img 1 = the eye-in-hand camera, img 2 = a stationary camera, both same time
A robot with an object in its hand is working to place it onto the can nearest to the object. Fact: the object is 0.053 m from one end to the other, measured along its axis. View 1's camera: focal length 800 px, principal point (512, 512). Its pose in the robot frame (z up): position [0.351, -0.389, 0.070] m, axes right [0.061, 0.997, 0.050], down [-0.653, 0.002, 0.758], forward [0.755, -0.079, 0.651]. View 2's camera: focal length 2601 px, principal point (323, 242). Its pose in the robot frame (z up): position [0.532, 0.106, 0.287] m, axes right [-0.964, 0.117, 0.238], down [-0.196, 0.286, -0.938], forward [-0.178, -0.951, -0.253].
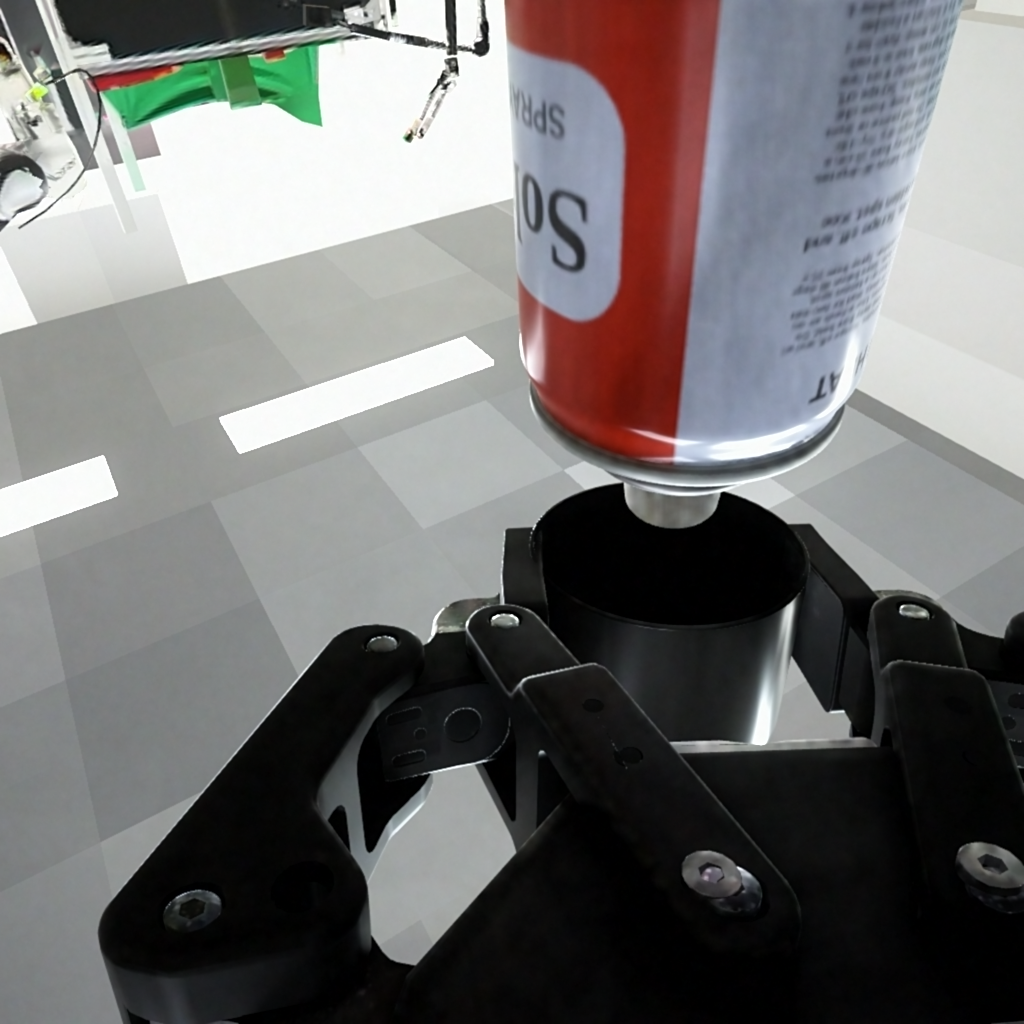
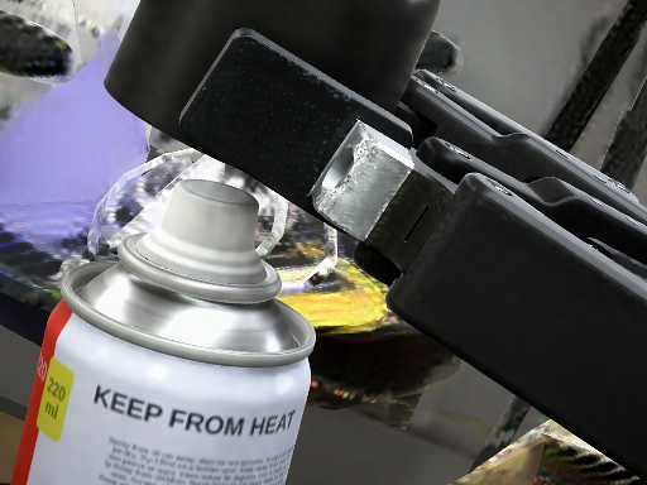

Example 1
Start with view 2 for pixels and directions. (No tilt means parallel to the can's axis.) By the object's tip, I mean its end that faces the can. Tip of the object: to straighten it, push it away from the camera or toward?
Away
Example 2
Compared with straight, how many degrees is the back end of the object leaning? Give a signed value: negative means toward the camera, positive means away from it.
+2.6°
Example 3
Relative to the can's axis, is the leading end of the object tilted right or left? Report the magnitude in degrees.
left, 10.7°
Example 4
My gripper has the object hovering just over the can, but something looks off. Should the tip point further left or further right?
Further right.
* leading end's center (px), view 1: (666, 543)
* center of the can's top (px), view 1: (670, 500)
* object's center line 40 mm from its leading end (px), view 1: (652, 699)
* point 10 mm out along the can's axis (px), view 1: (666, 540)
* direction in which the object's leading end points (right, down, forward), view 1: [-0.02, -0.87, -0.50]
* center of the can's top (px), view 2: (217, 191)
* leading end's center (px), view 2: (230, 138)
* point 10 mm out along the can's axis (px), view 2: (229, 142)
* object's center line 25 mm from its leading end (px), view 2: (284, 19)
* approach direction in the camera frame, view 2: [-0.24, 0.94, 0.25]
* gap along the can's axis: 11 mm
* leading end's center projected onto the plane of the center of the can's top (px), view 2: (217, 191)
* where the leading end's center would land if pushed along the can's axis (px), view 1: (670, 500)
